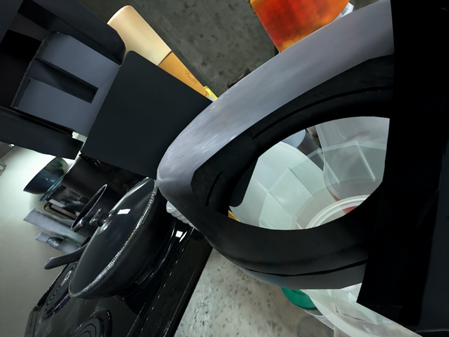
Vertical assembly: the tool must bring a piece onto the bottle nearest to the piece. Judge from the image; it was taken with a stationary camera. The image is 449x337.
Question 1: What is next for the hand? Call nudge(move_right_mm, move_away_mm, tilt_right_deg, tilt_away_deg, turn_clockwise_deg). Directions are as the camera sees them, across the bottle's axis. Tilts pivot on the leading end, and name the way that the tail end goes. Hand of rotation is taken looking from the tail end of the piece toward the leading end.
nudge(0.4, -0.2, -5, -6, 0)
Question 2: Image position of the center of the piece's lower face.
(304, 176)
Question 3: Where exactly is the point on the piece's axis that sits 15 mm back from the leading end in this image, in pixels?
(263, 108)
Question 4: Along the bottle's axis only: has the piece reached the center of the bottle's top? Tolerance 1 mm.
No
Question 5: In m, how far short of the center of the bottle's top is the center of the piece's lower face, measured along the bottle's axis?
0.0100 m
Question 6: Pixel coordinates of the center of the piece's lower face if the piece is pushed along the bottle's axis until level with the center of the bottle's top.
(326, 204)
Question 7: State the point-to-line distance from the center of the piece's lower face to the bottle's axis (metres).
0.0004 m
